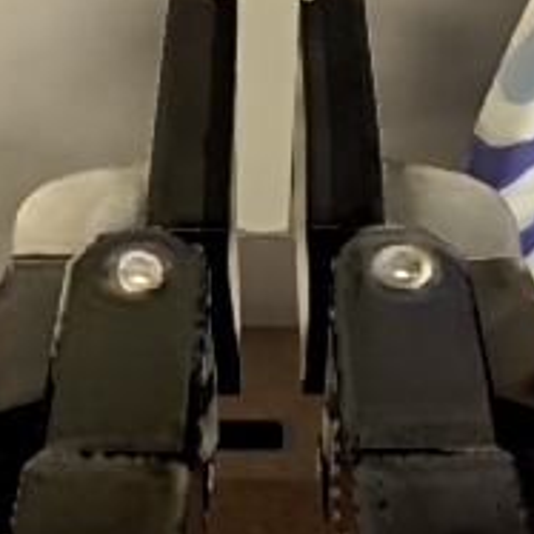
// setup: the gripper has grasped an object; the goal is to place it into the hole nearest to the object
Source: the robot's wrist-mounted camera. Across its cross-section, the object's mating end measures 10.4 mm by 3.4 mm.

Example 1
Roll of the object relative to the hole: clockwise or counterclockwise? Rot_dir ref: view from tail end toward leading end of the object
clockwise
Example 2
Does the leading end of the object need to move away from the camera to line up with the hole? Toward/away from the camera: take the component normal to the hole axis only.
yes
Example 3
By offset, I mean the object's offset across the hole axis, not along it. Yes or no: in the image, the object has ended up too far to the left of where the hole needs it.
No
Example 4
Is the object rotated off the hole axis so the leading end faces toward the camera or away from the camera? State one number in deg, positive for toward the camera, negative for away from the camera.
-7.9
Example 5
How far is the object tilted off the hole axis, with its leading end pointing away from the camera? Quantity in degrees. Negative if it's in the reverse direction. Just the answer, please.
7.9
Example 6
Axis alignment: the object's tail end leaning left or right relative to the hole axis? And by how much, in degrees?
left, 1.1 degrees
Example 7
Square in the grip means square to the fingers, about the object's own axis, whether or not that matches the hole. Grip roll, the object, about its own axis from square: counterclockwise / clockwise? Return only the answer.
clockwise
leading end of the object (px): (259, 236)
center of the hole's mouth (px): (236, 435)
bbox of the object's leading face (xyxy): [215, 223, 302, 249]
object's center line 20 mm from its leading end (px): (261, 107)
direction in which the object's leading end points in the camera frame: [-0.04, 0.79, 0.61]
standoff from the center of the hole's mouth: 35.0 mm
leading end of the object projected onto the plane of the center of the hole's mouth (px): (248, 457)
